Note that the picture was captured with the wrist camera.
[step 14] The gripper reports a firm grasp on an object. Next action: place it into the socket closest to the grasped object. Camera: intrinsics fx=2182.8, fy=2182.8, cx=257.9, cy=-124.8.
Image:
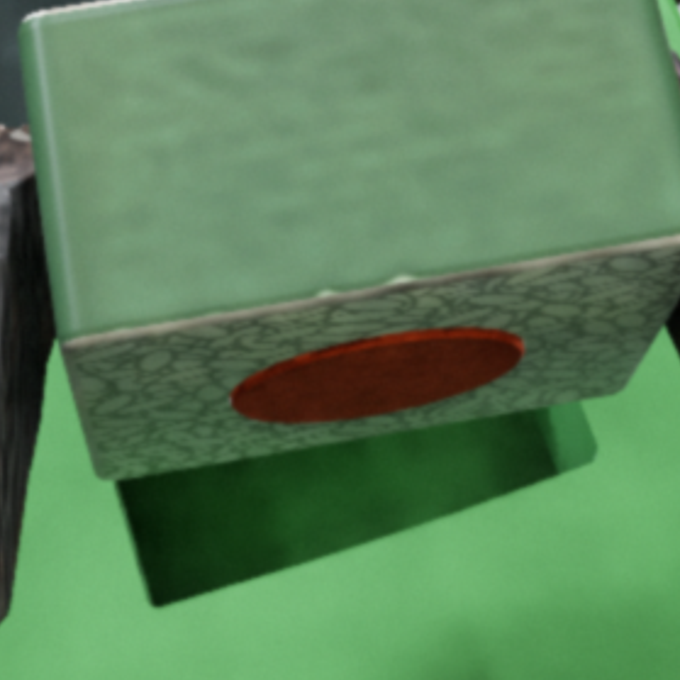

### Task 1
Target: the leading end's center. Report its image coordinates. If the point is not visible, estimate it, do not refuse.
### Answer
(335,290)
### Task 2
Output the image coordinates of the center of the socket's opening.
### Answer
(335,404)
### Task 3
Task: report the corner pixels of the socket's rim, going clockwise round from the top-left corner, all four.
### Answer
(74,349), (503,211), (604,462), (151,616)
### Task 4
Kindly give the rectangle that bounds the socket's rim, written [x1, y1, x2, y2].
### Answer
[74, 211, 604, 616]
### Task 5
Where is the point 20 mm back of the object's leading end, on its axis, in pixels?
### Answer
(341,207)
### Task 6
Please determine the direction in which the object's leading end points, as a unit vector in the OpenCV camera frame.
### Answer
[0.01, 0.43, 0.90]
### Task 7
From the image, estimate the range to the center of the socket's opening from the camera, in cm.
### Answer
18.7 cm
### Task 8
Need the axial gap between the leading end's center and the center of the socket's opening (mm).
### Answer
29.5
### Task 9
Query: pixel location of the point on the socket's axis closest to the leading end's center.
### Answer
(333,287)
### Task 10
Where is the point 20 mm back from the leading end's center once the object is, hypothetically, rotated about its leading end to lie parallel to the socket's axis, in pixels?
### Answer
(334,186)
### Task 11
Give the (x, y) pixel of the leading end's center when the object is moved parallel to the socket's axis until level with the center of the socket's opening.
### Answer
(336,408)
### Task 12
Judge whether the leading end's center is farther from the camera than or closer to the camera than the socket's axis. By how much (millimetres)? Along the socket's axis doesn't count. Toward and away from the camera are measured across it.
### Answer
0.3 mm closer
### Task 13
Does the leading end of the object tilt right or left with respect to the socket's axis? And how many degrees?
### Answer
1.3° left
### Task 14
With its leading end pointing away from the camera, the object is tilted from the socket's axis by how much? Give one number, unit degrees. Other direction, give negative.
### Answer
4.1
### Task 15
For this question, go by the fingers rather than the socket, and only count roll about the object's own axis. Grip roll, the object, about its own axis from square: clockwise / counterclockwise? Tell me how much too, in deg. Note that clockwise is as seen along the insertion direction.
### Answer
5.5° counterclockwise
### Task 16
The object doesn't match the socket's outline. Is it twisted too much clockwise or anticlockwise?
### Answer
clockwise
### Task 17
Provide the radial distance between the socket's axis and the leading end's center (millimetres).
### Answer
0.3
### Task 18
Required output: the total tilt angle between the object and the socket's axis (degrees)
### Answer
4.3
